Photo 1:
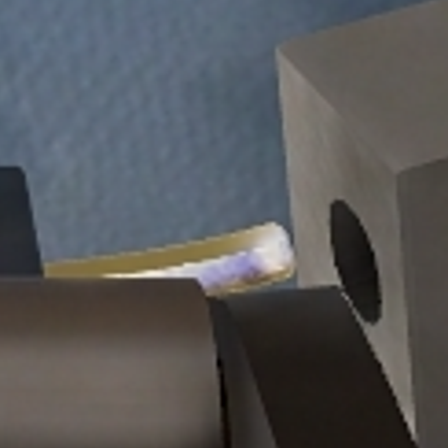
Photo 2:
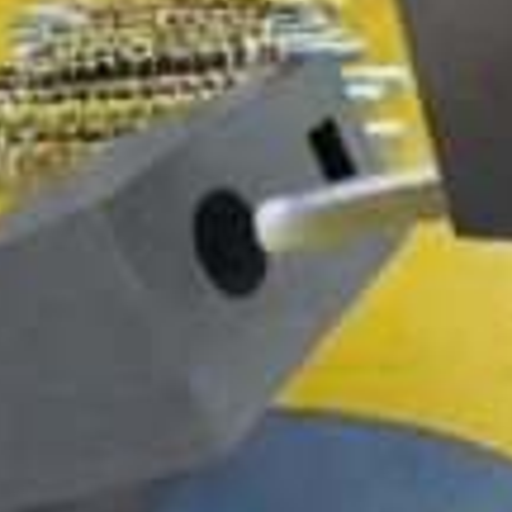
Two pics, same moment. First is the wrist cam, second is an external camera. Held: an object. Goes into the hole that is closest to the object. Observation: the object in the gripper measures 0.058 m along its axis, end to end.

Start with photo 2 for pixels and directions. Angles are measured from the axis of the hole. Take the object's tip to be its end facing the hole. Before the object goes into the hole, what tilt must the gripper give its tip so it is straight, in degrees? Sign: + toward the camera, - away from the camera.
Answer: +5°
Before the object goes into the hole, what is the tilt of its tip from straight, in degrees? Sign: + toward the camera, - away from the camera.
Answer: -5°
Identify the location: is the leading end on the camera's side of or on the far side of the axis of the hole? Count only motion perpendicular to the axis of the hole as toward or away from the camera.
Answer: Camera's side
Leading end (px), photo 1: (291,249)
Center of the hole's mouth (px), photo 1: (354,261)
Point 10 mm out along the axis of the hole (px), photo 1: (206,304)
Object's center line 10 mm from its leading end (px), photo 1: (134,270)
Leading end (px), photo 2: (264,229)
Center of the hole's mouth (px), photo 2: (231,242)
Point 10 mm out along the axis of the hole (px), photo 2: (361,197)
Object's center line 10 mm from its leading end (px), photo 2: (403,201)
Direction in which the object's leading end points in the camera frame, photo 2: [-0.88, 0.10, 0.46]
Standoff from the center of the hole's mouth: 4.4 mm
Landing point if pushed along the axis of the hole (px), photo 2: (208,249)
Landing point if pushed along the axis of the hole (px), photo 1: (356,230)
